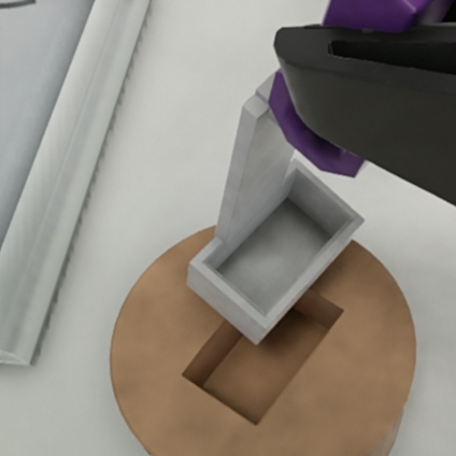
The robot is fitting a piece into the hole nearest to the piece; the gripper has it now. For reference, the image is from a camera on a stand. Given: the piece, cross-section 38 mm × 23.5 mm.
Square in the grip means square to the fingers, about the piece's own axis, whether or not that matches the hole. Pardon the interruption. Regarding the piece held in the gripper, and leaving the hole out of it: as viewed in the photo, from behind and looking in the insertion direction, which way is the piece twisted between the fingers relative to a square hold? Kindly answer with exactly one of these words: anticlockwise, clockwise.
clockwise

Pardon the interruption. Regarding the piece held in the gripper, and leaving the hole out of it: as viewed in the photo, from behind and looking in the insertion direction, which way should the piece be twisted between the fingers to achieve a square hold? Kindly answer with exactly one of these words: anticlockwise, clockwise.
anticlockwise

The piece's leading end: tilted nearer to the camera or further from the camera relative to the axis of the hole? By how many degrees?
14° further

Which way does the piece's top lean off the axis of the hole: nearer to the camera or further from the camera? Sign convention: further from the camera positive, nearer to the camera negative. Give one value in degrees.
-14

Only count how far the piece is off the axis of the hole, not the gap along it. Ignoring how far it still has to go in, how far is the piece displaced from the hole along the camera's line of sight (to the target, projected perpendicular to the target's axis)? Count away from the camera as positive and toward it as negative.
+17.1 mm

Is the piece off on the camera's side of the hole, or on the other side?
the other side

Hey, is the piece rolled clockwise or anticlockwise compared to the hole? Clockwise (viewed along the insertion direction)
Clockwise

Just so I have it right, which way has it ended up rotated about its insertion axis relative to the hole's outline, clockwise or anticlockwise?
Clockwise
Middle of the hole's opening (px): (263, 341)
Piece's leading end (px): (270, 262)
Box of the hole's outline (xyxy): [179, 265, 344, 426]
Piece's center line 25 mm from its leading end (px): (288, 225)
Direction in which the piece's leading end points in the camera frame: [-0.25, 0.23, 0.94]
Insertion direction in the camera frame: [-0.01, 0.42, 0.91]
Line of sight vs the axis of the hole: 26°
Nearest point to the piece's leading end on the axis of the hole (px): (260, 324)
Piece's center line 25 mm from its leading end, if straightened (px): (261, 203)
